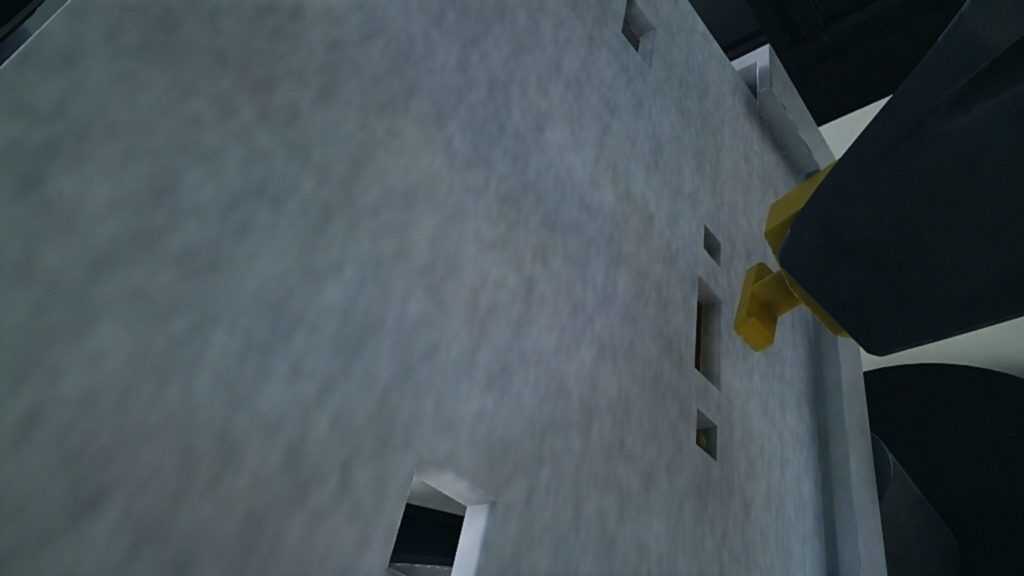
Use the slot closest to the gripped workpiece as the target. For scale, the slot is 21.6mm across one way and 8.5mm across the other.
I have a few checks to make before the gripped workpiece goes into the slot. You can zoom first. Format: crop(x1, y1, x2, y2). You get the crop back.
crop(570, 220, 810, 460)
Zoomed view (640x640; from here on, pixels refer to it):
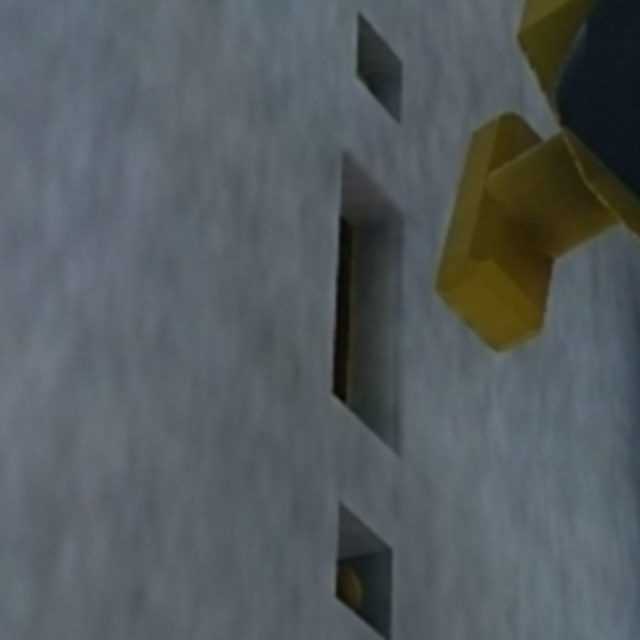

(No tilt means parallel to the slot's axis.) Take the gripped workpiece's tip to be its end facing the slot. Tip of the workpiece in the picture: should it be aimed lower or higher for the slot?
higher

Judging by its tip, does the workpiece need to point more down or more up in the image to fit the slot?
up

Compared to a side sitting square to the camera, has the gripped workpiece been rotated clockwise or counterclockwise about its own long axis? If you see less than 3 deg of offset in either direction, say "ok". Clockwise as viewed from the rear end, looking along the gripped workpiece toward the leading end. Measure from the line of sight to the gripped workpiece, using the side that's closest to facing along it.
counterclockwise

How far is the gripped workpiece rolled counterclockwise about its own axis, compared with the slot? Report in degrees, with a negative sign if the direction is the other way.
-21

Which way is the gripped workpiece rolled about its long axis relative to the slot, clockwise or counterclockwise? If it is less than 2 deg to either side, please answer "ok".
clockwise

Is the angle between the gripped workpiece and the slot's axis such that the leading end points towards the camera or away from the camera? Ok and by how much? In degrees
5 deg away

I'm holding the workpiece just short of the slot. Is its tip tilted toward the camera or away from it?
Away from the camera.

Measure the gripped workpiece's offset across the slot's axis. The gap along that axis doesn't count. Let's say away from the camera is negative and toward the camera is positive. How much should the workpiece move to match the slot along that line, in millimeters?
-9.5 mm

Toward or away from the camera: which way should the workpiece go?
Away from the camera

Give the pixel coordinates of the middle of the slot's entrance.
x=372, y=296

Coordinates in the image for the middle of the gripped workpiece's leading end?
x=478, y=242

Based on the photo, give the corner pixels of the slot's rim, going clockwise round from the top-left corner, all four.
x=347, y=153, x=404, y=215, x=400, y=449, x=337, y=388

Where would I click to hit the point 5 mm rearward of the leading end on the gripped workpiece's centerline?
x=540, y=206

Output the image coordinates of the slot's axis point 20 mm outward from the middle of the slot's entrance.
x=635, y=222

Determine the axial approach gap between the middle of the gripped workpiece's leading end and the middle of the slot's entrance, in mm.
12.7

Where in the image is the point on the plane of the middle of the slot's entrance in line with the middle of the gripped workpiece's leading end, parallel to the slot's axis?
x=311, y=291

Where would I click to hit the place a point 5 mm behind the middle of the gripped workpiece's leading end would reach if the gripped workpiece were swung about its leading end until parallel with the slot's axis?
x=549, y=221
